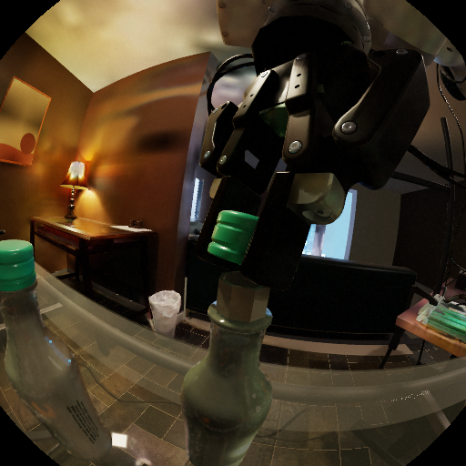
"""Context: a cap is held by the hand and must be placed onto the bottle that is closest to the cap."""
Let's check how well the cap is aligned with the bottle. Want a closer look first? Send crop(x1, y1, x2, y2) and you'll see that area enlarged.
crop(170, 190, 290, 310)
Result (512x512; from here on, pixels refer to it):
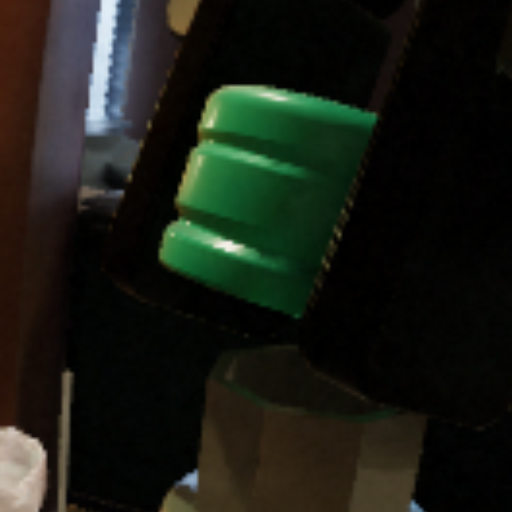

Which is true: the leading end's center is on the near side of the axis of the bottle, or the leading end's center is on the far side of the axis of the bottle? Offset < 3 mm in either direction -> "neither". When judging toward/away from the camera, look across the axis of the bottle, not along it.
neither

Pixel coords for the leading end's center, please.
(293, 301)

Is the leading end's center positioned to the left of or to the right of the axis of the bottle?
left

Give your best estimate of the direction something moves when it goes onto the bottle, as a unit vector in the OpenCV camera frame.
[-0.12, 0.99, 0.10]

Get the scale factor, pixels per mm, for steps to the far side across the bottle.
3.4

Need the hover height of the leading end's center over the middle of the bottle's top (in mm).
7 mm

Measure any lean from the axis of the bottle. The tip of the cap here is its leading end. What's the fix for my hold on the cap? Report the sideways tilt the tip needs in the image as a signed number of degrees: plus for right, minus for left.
10°

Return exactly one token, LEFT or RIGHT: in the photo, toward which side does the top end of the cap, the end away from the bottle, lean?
RIGHT

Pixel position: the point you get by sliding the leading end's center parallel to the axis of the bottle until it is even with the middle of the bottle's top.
(284, 368)

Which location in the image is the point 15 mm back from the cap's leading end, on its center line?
(341, 143)

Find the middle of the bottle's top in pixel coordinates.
(321, 379)

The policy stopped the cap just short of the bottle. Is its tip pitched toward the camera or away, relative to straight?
Its tip is pitched toward the camera.

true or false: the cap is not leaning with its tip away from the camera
true

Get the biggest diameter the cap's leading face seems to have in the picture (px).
284 px

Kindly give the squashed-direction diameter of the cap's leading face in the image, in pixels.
25 px
